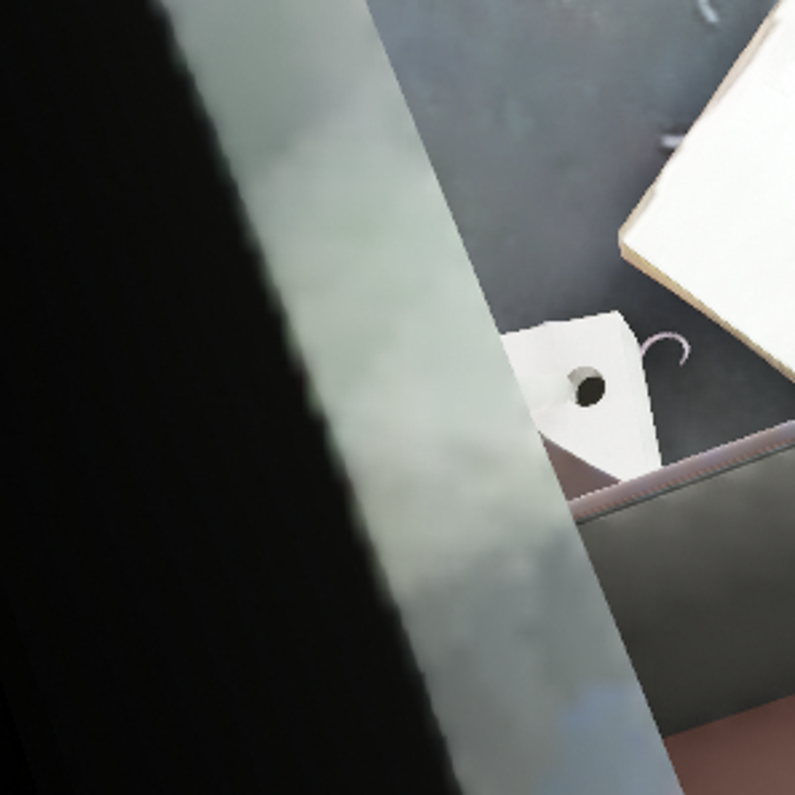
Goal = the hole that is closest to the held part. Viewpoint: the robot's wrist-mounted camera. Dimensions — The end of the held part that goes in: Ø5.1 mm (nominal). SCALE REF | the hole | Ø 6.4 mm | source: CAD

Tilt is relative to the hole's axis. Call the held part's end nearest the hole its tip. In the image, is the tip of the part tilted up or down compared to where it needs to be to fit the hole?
up
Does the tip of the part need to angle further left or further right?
Further right
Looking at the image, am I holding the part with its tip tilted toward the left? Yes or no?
Yes
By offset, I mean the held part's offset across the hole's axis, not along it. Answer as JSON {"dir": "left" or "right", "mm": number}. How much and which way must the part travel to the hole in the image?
{"dir": "right", "mm": 4}
